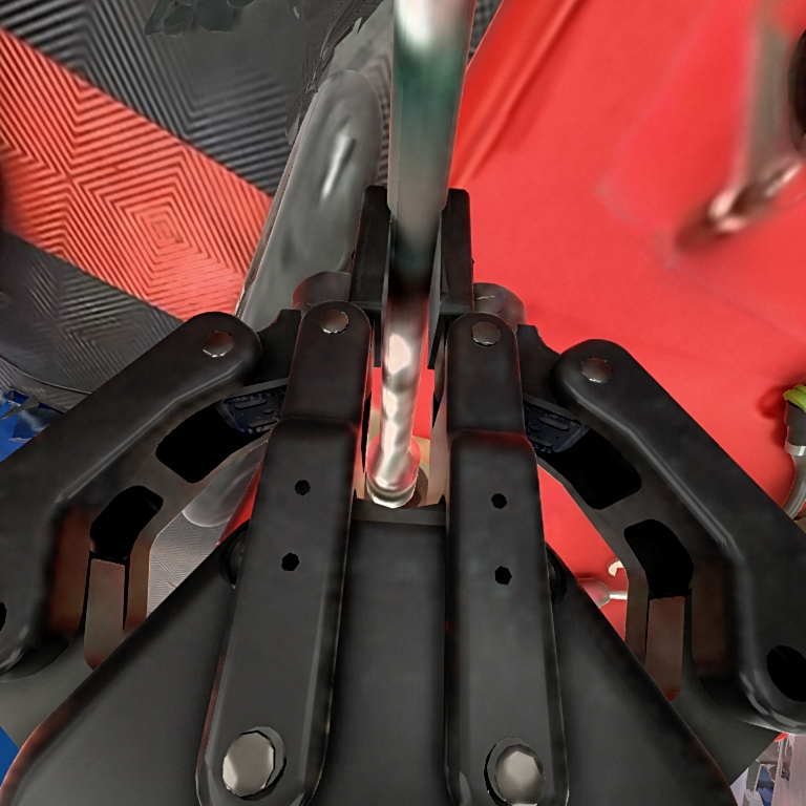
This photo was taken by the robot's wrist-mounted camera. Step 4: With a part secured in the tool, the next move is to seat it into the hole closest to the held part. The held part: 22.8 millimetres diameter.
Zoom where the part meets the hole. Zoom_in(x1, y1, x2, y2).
zoom_in(290, 370, 490, 570)
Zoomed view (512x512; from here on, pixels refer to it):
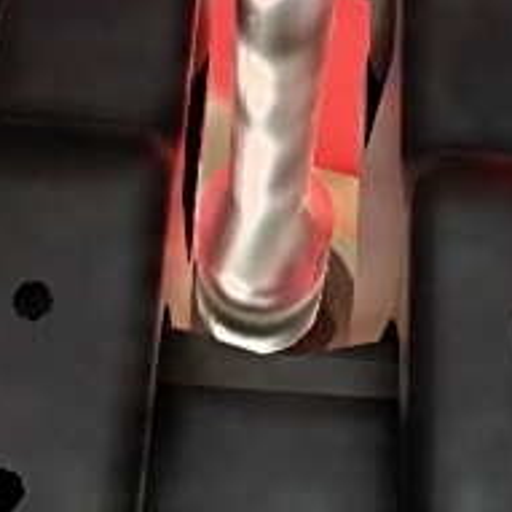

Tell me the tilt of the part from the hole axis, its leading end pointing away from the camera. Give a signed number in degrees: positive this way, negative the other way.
-7.0

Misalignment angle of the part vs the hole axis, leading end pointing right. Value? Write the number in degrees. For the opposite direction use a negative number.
-6.1

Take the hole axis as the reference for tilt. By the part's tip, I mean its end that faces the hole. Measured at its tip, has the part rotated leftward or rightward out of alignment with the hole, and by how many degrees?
Leftward, 6.1°

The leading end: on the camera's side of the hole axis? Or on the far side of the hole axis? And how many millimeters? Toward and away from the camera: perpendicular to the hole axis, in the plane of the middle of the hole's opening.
Far side, 0.8 mm

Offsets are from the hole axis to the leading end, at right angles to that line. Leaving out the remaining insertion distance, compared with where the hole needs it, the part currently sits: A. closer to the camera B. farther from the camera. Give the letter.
B

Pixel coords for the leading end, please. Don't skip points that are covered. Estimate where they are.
(258, 294)

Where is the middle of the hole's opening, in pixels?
(267, 305)

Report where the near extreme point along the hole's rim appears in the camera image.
(277, 378)

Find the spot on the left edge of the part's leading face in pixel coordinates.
(197, 300)

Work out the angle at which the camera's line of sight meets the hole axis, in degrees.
18.6°

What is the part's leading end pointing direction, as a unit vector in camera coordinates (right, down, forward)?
[-0.06, 0.61, 0.79]

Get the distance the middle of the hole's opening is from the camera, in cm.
20.5 cm

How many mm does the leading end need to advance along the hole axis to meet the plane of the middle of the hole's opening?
4.2 mm

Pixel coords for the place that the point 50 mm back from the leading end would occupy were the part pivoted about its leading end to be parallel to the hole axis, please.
(242, 181)

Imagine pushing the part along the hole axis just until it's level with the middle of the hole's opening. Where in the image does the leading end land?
(259, 302)

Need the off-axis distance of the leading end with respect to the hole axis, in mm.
1.7 mm
